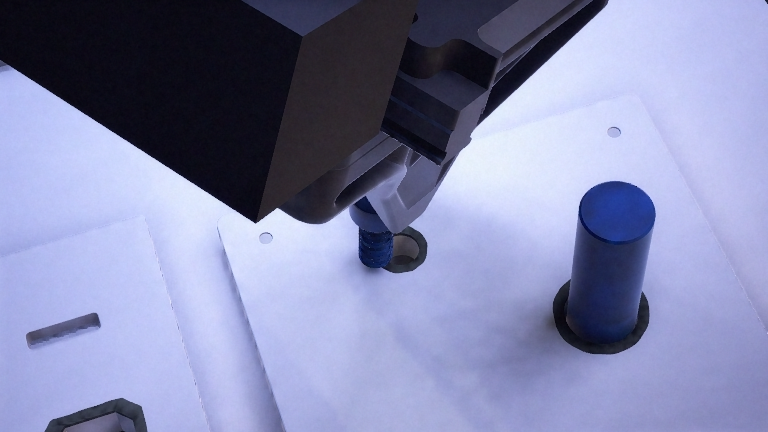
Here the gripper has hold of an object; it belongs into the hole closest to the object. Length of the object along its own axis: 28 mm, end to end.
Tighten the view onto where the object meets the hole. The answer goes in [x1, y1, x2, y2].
[280, 170, 440, 330]
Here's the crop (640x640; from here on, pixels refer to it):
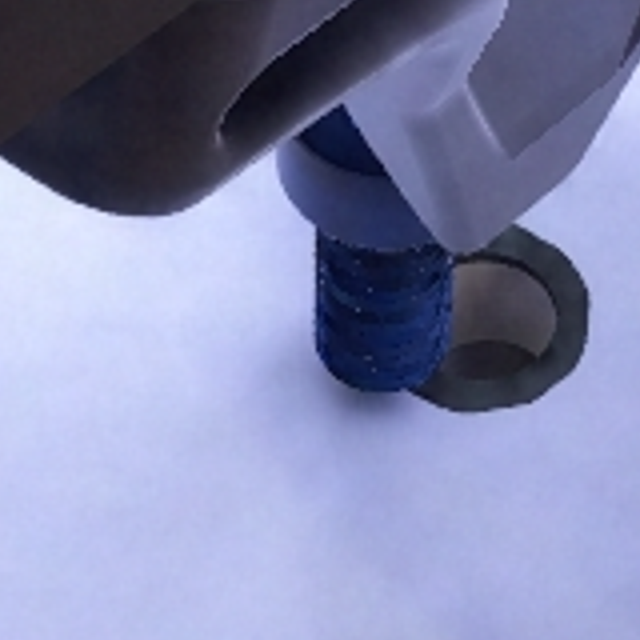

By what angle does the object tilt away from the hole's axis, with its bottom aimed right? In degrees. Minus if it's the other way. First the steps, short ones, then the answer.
Bottom at [382, 340]
10 mm back along its center line: [384, 251]
If it were straight, that would be at [374, 248]
The difference has a component of 9.8 px right
At about 17.34 px/mm, that's 9.8 / 17.34 = 0.6 mm
Its top leans asin(0.6 / 10) = 3° that way, so its bottom points left
Answer: -3

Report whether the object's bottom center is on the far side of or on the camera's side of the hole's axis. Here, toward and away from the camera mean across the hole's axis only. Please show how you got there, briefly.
Bottom at [382, 340], hole at [481, 315]
Gap along the axis ≈ 0.7 mm
Pushed straight in, it lands at [382, 346]
Its miss has a component of 23.7 px towards the camera
Scale that way ≈ 14.34 px/mm
Offset = 23.7 / 14.34 = 1.7 mm
Answer: Camera's side

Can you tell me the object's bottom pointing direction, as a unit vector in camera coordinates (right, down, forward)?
[-0.02, 0.53, 0.85]

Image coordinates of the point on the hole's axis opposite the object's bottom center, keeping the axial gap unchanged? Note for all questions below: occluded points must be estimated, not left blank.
[481, 309]
